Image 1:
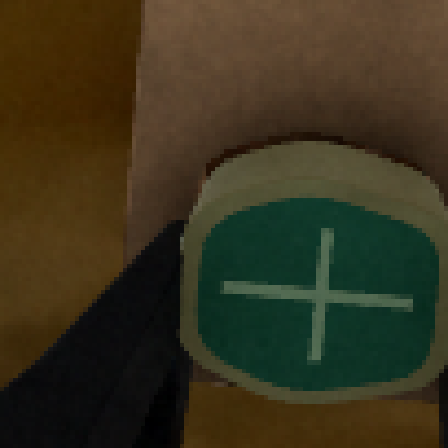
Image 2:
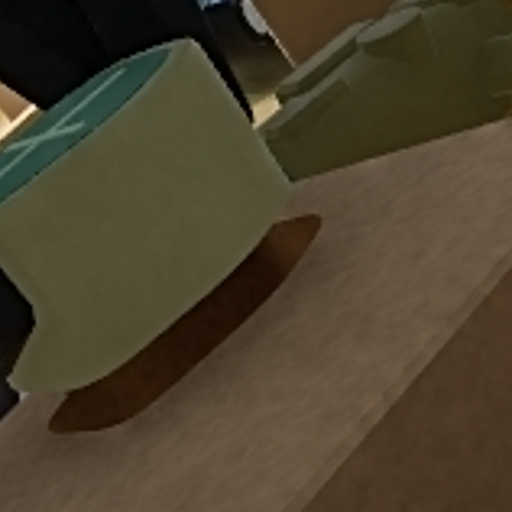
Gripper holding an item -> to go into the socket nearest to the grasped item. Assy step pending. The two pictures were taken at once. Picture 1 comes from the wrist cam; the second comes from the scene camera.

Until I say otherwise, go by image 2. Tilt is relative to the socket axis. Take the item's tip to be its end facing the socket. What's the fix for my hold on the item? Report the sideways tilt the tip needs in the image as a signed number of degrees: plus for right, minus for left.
2°

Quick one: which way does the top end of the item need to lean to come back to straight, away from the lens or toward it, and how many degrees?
Away from the lens, 3°

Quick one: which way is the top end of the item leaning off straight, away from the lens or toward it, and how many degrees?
Toward the lens, 3°

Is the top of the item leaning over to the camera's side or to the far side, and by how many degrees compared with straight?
To the camera's side, 3 degrees.
